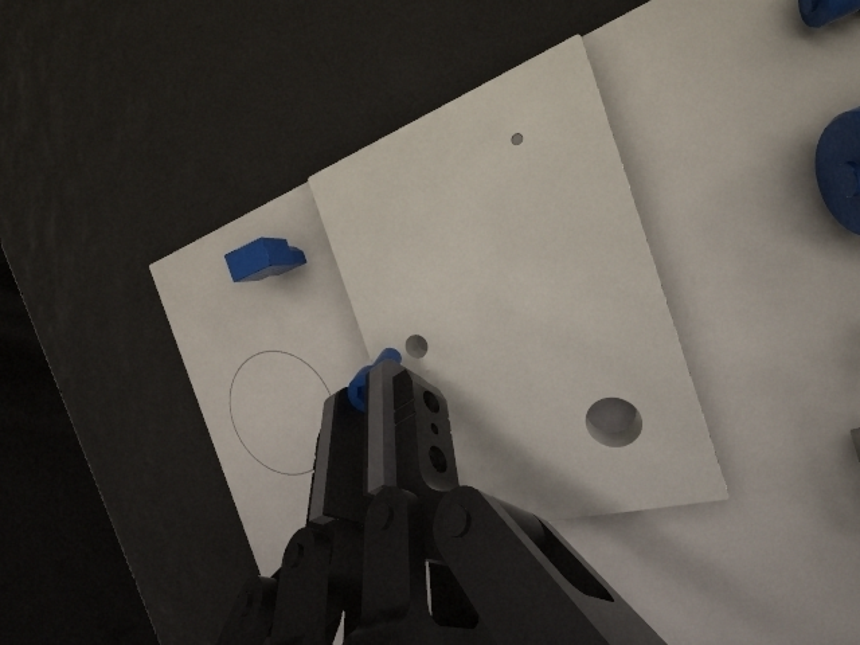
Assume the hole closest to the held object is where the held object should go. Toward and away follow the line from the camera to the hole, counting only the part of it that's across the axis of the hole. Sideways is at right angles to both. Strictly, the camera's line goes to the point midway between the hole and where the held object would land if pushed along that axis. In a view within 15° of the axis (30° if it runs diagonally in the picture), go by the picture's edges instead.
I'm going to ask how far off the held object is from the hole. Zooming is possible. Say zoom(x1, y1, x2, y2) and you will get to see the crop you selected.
zoom(370, 280, 510, 420)
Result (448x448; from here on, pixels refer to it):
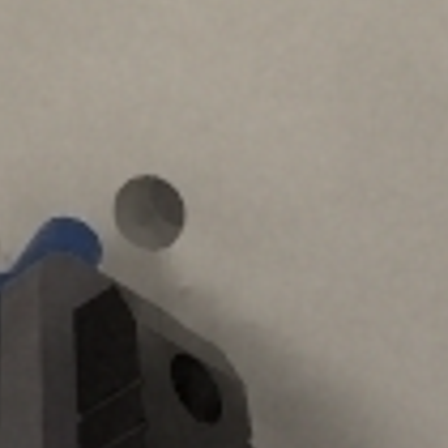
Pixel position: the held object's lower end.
(68, 247)
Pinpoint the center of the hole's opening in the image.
(148, 213)
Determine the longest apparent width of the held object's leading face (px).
71 px
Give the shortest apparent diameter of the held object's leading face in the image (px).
62 px
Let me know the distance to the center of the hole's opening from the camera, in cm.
15.4 cm
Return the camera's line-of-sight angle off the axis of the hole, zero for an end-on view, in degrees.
24°
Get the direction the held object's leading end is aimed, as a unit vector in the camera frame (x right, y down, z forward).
[0.17, -0.33, 0.93]
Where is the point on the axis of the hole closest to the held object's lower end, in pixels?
(107, 236)
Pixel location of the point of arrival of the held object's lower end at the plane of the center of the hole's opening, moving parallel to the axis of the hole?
(111, 224)
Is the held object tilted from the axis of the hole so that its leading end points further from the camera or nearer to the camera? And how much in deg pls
Hard to tell from this view: probably between 7° nearer and 31° further. A closer look or another angle would help.
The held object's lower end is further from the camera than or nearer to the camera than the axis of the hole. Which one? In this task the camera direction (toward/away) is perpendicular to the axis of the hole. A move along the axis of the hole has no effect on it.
Further
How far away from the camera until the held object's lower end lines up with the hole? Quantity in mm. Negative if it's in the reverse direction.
-4.8
